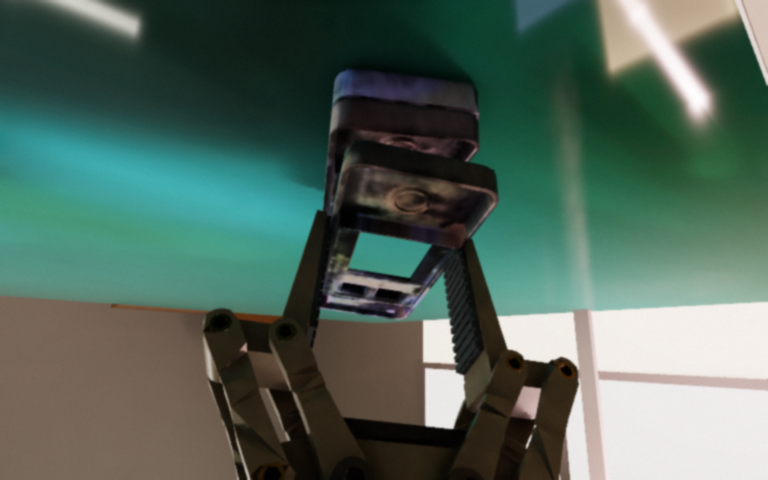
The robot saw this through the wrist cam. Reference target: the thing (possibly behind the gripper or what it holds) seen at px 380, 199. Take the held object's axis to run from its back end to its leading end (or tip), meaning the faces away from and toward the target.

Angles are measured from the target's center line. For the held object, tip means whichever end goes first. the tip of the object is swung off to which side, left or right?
right
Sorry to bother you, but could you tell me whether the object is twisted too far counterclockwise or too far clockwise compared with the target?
Clockwise
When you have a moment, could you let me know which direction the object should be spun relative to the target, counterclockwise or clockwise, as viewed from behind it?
Counterclockwise
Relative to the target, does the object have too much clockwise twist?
Yes.
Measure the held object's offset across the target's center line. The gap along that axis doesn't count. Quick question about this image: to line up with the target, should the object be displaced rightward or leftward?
It should be displaced leftward.
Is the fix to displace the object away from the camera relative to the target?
Yes
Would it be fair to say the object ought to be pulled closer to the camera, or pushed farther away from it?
pushed
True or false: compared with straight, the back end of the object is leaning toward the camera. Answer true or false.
true
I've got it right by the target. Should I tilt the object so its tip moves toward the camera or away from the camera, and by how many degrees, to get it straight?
Tip toward the camera, 16.7°
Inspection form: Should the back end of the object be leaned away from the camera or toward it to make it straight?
The back end should be leaned 16.7° away from the camera.
